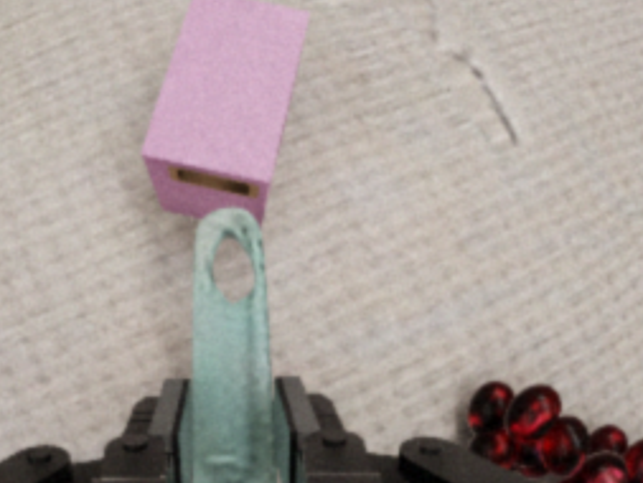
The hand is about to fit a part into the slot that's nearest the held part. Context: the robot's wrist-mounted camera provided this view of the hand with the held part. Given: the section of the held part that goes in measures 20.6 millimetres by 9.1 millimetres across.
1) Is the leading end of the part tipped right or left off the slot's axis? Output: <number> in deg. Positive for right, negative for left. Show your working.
Leading end at [229, 210]
50 mm back along its center line: [233, 390]
If it were straight, that would be at [186, 385]
The difference has a component of 46.8 px right
At about 3.71 px/mm, that's 46.8 / 3.71 = 12.6 mm
Its tail end leans asin(12.6 / 50) = 15° that way, so its leading end points left
Final answer: -15
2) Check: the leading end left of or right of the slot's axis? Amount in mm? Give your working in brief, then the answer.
Leading end at [229, 210], slot at [213, 182]
Gap along the axis ≈ 8.3 mm
Pushed straight in, it lands at [235, 183]
Its miss has a component of 22.0 px right
Scale that way ≈ 3.47 px/mm
Offset = 22.0 / 3.47 = 6.3 mm
Final answer: 6.3 mm right
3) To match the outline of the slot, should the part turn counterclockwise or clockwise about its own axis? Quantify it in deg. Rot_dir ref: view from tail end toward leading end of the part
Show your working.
Across its leading end, its midline runs from [210, 211] to [248, 210]
Matched to the slot, that would run from [210, 211] to [248, 210]
So it's rolled about 0°
Final answer: 0 deg
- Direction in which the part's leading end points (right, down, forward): [-0.03, -0.99, 0.15]
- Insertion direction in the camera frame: [0.22, -0.96, 0.17]
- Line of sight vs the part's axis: 74 deg
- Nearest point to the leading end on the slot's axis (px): [206, 209]
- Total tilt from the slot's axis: 15 deg
